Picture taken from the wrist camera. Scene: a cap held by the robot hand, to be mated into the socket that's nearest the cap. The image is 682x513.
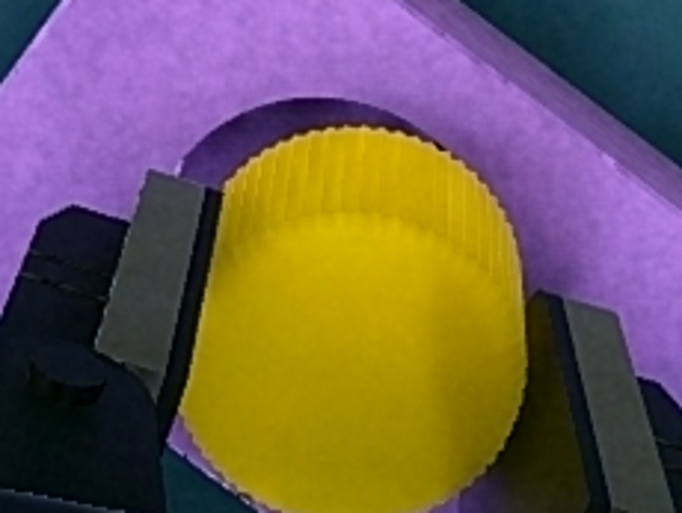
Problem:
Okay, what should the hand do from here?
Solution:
Swing the cap's back end 6° to the left and 6° nearer to the camera, pivoting on its leading end. Move the cap 3.2 mm to the left and 1.6 mm further from the camera. Then push it straight in.
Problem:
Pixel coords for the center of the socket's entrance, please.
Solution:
[321, 268]
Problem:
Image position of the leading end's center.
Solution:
[356, 276]
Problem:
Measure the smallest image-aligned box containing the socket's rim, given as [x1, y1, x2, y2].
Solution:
[146, 97, 498, 434]
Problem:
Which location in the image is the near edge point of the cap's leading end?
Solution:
[408, 132]
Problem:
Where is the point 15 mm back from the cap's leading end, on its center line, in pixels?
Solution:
[350, 358]
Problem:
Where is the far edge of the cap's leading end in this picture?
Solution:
[306, 412]
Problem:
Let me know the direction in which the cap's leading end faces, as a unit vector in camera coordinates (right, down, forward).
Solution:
[0.02, -0.34, 0.94]
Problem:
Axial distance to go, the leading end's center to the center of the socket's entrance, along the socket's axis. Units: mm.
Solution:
3.1 mm
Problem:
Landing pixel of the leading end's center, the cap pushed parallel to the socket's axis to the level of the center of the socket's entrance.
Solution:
[359, 264]
